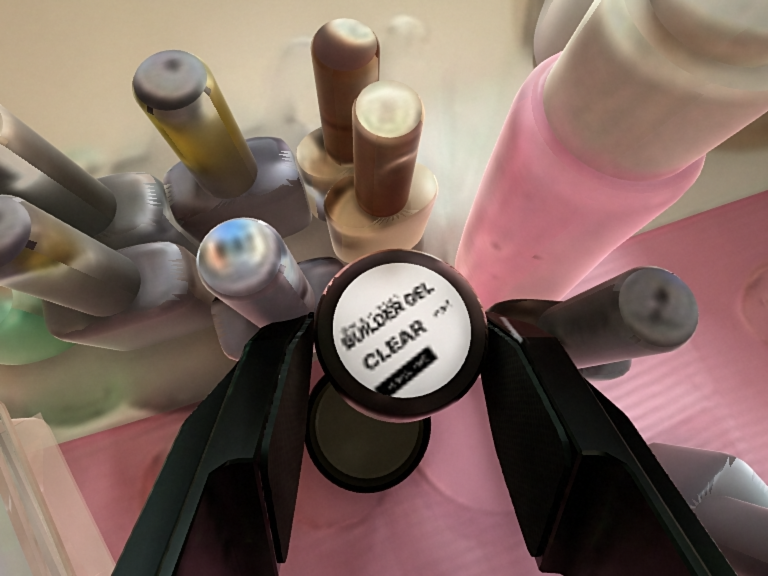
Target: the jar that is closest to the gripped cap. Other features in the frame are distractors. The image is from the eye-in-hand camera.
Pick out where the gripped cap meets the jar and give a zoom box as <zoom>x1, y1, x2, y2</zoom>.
<zoom>140, 130, 570, 560</zoom>
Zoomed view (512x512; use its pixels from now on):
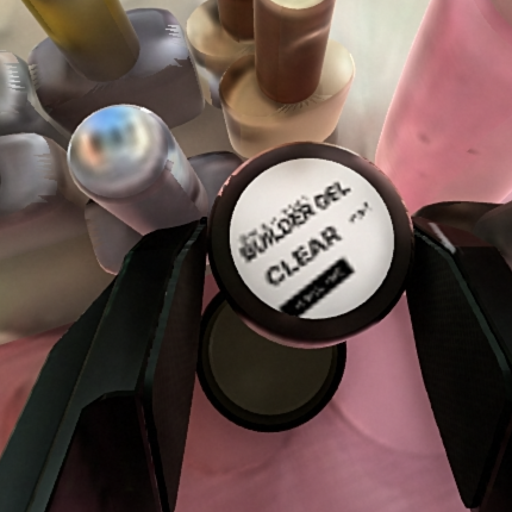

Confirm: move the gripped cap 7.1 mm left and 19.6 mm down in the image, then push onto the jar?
Not yet. Swing the gripped cap's back end 5 degrees down in the image, pivoting on its leading end. Then make that move, and guide it straight on.

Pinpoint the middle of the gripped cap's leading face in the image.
(306, 253)

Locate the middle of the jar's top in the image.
(270, 350)

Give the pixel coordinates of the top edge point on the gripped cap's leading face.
(305, 168)

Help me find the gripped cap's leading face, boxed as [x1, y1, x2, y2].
[215, 169, 396, 347]

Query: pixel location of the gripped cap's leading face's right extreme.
(396, 254)

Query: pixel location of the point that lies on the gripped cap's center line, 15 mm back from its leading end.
(313, 235)

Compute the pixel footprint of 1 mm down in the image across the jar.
4.8

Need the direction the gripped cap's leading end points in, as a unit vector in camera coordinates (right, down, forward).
[-0.05, 0.33, 0.94]

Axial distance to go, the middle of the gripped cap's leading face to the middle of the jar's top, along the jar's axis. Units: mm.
Unclear from nearly end-on: about 11 to 23 mm. A look from the side would settle it.

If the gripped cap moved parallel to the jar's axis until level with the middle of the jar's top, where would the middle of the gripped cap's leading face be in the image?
(302, 260)

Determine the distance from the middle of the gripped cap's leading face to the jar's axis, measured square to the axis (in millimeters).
20.9 mm
